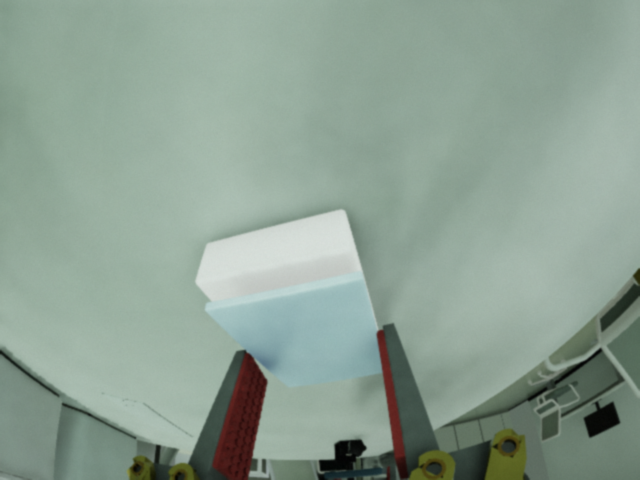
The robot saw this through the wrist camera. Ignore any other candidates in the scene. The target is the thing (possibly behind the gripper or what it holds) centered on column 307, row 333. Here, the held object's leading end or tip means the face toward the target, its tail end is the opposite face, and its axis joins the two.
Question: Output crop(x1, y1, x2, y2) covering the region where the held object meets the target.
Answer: crop(160, 100, 540, 480)
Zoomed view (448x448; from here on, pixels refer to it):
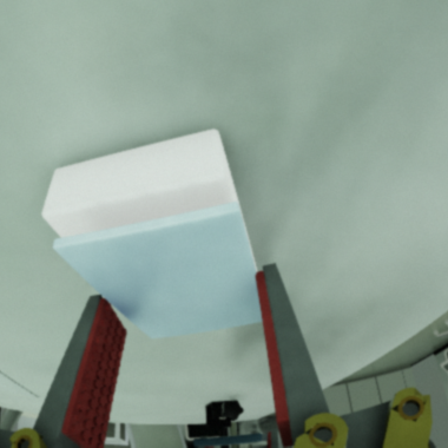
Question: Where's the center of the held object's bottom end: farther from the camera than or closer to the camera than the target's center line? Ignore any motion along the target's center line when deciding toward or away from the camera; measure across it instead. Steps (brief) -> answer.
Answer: Leading end at (181, 287), target at (173, 275)
Gap along the axis ≈ 14.3 mm
Pushed straight on, it lands at (180, 254)
Its miss has a component of 20.1 px closer to the camera
Scale that way ≈ 1.23 px/mm
Offset = 20.1 / 1.23 = 16.3 mm
Answer: Closer
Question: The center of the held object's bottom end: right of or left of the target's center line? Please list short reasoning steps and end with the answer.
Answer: Leading end at (181, 287), target at (173, 275)
Gap along the axis ≈ 14.3 mm
Pushed straight on, it lands at (180, 254)
Its miss has a component of 7.5 px right
Scale that way ≈ 2.46 px/mm
Offset = 7.5 / 2.46 = 3.0 mm
Answer: Right
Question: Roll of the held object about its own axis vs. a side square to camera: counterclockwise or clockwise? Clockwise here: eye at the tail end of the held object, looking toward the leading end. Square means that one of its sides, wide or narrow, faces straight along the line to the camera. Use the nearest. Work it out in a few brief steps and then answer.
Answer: Across its leading end, its midline runs from (112, 297) to (256, 272)
Square to the camera, that would run from (106, 289) to (256, 282)
So it's rolled about 15° counterclockwise
Answer: Counterclockwise
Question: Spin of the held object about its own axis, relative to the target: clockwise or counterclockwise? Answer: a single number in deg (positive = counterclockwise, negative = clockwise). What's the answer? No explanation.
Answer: 0
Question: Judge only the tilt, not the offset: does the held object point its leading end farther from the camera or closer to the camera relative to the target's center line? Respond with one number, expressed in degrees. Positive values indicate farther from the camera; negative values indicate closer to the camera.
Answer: 0
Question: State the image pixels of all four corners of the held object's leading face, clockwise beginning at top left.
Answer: (53, 238), (237, 199), (266, 313), (150, 332)
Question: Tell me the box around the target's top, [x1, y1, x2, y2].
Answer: [38, 175, 263, 324]
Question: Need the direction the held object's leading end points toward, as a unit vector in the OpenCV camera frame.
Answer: [-0.06, -0.69, 0.73]
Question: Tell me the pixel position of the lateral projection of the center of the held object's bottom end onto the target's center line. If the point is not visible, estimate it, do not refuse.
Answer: (173, 305)
